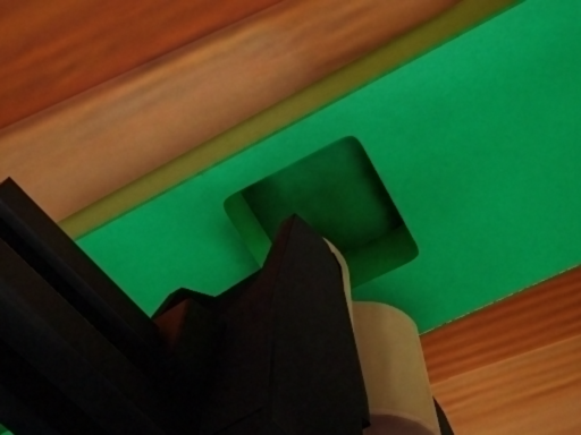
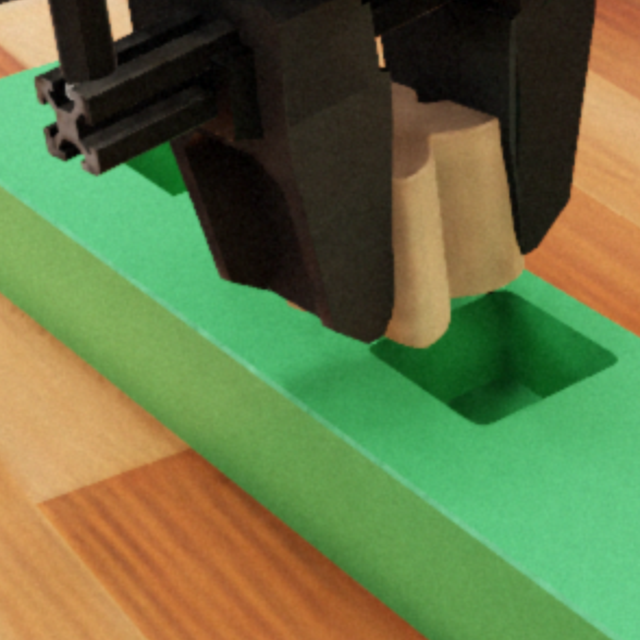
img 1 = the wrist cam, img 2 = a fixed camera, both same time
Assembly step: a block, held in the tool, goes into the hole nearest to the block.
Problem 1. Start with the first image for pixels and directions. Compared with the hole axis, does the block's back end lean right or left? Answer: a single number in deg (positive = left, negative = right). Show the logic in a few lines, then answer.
Leading end at (314, 321)
10 mm back along its center line: (314, 361)
If it were straight, that would be at (315, 357)
The difference has a component of 1.6 px left
At about 6.66 px/mm, that's 1.6 / 6.66 = 0.2 mm
Its back end leans asin(0.2 / 10) = 1° that way, so its leading end points right
Final answer: +1

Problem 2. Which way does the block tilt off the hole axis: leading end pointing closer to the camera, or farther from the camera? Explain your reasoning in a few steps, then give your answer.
Leading end at (314, 321)
10 mm back along its center line: (314, 361)
If it were straight, that would be at (315, 357)
The difference has a component of 3.9 px farther from the camera
At about 5.56 px/mm, that's 3.9 / 5.56 = 0.7 mm
Its back end leans asin(0.7 / 10) = 4° that way, so its leading end points closer to the camera
Final answer: Closer

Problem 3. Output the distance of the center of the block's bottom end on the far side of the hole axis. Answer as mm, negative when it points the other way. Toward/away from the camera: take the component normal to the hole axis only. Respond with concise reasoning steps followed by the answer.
The first image: leading end at (314, 321), hole at (322, 229)
The second image: leading end at (407, 288), hole at (493, 354)
Let g be the gap along the axis, d the offset away from the first image's camera, and s the offset to the right in the first image
s ≈ -2.0 mm
In the first image it looks 15.1 mm out along the axis: 0.41 g + 0.91 d + 0.02 s = 15.1
In the second image it looks 9.2 mm out along the axis: 0.84 g - 0.12 d - 0.52 s = 9.2
Solving: g = 11.4 mm, d = 11.5 mm
Final answer: +11.5

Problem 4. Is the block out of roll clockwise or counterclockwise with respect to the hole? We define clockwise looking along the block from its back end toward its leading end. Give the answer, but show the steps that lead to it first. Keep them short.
Across its leading end, its midline runs from (261, 361) to (372, 279)
Matched to the hole, that would run from (250, 349) to (383, 292)
So it's rolled about 14° counterclockwise
Final answer: Counterclockwise
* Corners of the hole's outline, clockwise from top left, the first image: (218, 201), (355, 129), (422, 256), (292, 317)
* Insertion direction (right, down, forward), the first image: [0.02, -0.39, 0.92]
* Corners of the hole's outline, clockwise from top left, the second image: (362, 348), (505, 287), (626, 360), (480, 428)
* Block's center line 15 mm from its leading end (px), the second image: (395, 191)
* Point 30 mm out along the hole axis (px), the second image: (491, 163)
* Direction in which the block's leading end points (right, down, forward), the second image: [0.11, 0.87, 0.49]
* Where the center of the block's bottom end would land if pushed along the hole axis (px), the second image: (409, 358)
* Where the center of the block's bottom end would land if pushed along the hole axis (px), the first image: (313, 288)
